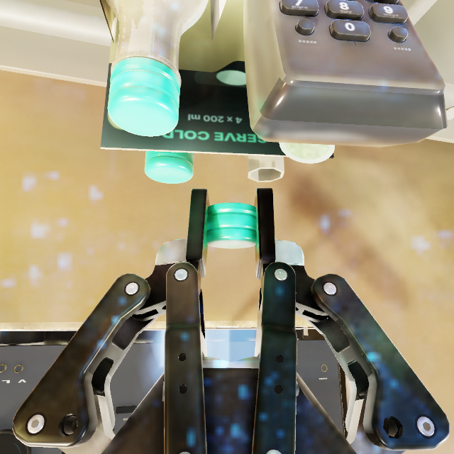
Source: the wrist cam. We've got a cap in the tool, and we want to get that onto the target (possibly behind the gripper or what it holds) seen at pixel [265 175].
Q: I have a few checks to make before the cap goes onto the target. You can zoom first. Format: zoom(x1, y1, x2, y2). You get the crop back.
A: zoom(140, 100, 360, 320)
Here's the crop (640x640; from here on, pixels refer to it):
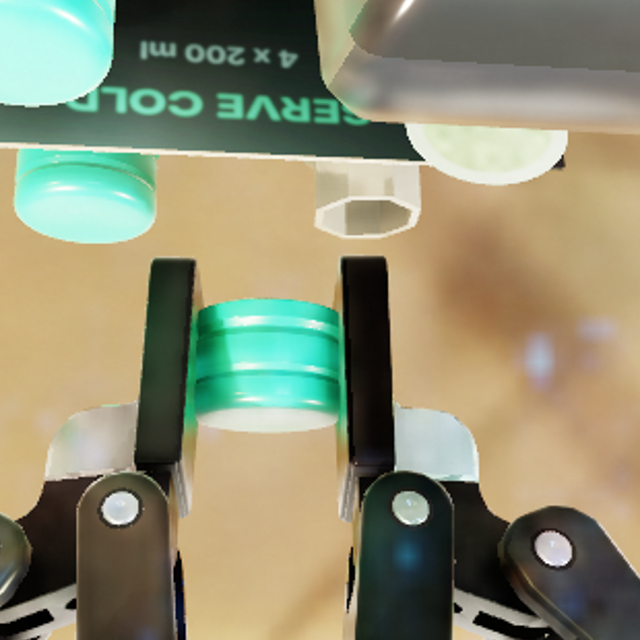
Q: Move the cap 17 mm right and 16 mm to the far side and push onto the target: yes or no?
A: Yes. It's already straight, so go ahead.
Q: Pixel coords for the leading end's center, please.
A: [267, 321]
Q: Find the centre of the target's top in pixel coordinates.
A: [366, 218]
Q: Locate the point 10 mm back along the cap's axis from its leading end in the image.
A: [267, 380]
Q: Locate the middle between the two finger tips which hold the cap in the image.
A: [267, 294]
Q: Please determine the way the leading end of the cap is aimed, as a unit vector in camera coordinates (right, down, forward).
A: [0.01, -0.97, 0.24]
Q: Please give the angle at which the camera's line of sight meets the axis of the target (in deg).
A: 67
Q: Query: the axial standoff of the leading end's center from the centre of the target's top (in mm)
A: 25
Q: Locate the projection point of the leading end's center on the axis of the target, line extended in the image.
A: [369, 345]
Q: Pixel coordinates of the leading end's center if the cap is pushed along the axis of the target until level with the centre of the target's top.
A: [267, 183]
